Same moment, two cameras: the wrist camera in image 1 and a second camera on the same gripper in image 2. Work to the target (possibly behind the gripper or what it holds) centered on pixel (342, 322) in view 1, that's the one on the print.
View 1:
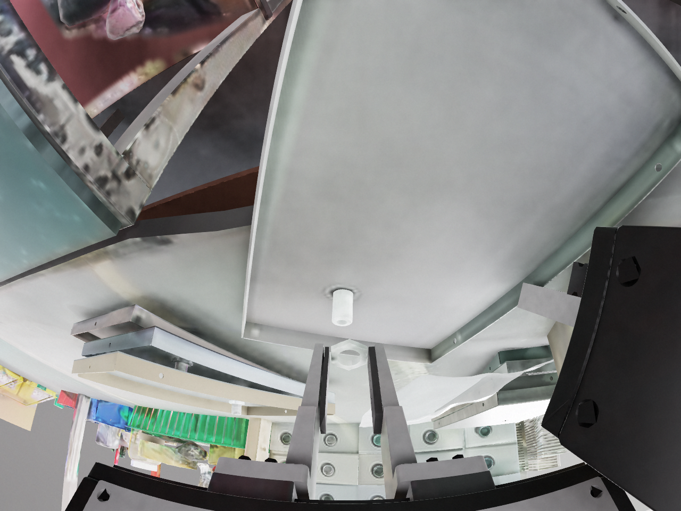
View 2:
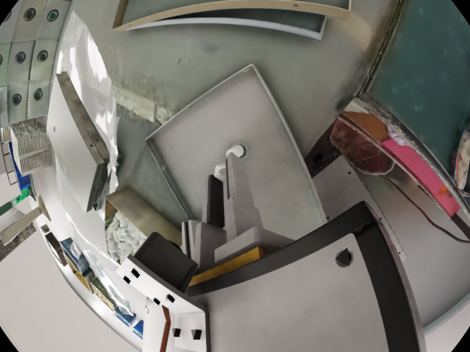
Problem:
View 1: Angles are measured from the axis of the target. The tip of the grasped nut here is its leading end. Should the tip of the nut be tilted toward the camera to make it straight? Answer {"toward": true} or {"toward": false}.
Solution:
{"toward": true}
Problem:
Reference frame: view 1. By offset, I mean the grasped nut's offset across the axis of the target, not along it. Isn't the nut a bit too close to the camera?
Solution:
Yes
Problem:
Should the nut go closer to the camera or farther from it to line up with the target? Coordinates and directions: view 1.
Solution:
Farther
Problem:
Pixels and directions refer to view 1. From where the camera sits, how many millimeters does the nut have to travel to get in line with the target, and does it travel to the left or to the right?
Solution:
4.0 mm, to the left
